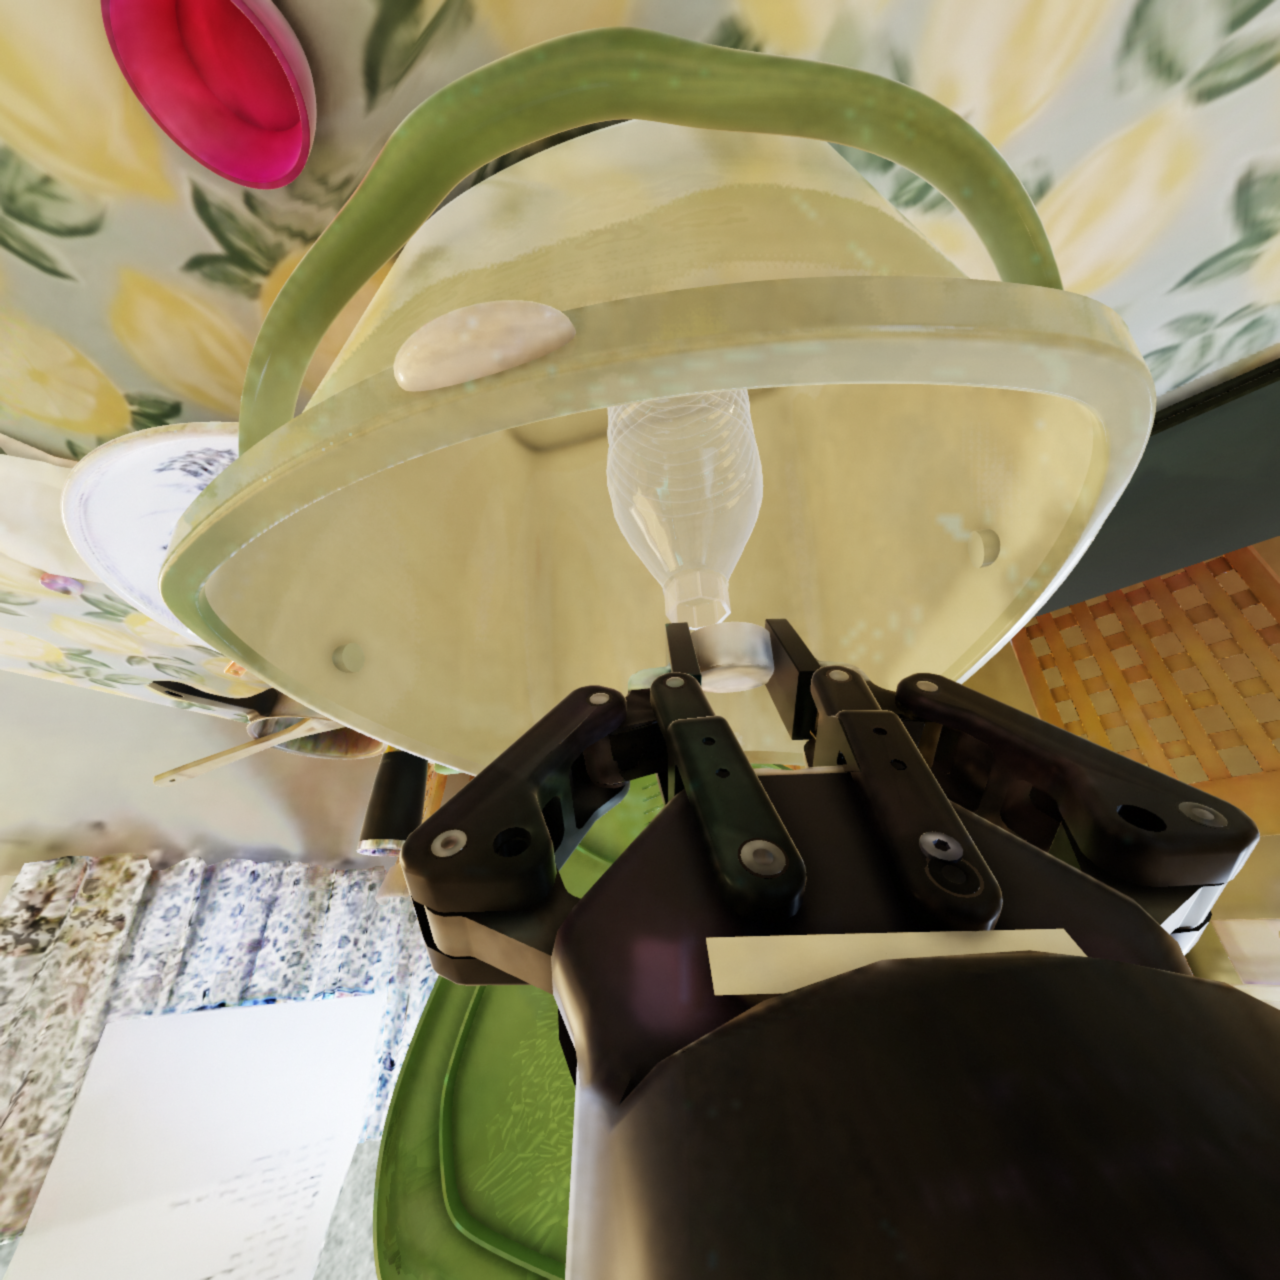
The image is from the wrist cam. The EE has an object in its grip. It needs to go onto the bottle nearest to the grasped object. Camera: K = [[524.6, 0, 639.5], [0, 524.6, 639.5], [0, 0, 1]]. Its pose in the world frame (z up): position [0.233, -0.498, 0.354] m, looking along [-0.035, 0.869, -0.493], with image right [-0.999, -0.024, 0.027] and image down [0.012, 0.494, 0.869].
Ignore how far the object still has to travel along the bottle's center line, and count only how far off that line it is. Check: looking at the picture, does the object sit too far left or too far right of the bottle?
Too far right
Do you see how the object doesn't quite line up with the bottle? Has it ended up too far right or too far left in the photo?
It's ended up too far right.
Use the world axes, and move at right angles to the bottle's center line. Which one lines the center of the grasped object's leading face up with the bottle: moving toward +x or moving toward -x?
+x
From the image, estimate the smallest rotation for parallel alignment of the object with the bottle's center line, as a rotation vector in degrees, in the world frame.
[6, 0, 0]
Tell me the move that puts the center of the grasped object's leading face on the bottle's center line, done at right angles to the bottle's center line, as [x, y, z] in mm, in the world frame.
[6.4, 10.9, 0.0]
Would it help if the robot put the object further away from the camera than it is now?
Yes
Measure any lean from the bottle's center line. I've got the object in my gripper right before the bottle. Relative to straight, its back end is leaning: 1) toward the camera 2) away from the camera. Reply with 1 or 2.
2
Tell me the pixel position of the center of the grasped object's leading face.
[726, 638]
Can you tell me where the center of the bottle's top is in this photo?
[698, 613]
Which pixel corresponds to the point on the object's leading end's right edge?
[771, 634]
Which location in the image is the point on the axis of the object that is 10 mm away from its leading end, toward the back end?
[729, 668]
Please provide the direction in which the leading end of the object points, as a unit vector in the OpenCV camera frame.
[-0.03, -0.92, 0.40]
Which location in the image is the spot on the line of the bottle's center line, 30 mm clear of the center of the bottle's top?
[705, 691]
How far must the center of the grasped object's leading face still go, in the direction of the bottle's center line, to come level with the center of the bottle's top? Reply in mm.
17 mm
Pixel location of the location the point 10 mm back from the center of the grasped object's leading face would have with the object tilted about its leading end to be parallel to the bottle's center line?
[729, 666]
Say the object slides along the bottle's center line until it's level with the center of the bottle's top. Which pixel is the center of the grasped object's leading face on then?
[720, 596]
